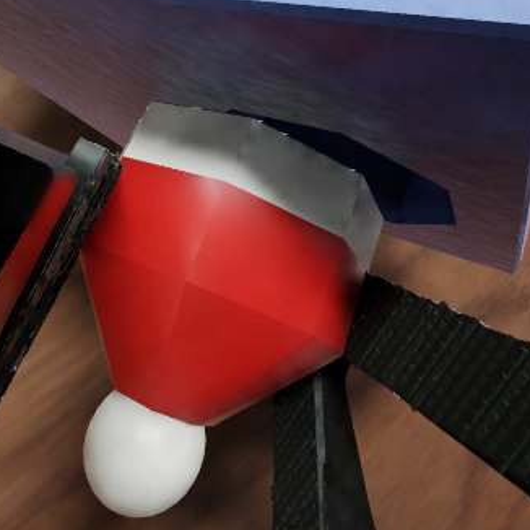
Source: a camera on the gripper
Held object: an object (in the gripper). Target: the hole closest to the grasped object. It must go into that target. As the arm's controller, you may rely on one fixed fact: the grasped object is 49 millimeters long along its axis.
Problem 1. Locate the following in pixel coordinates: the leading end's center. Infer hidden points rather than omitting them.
x=254, y=170

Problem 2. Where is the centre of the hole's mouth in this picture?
x=325, y=174

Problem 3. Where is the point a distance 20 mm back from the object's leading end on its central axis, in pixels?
x=206, y=290

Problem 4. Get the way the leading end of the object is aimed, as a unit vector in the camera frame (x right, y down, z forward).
[0.36, -0.86, 0.36]

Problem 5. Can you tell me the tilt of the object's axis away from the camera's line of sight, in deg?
73 degrees

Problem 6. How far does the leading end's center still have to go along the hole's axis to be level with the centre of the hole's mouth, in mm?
4 mm

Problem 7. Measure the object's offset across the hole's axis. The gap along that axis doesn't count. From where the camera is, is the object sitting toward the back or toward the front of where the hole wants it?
front

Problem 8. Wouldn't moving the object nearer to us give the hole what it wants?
No

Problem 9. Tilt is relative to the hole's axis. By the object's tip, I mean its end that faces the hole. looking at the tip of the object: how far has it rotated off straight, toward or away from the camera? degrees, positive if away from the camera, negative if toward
+5°

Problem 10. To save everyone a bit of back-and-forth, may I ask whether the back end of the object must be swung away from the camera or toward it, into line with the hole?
Away

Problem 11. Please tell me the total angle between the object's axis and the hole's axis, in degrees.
5 degrees
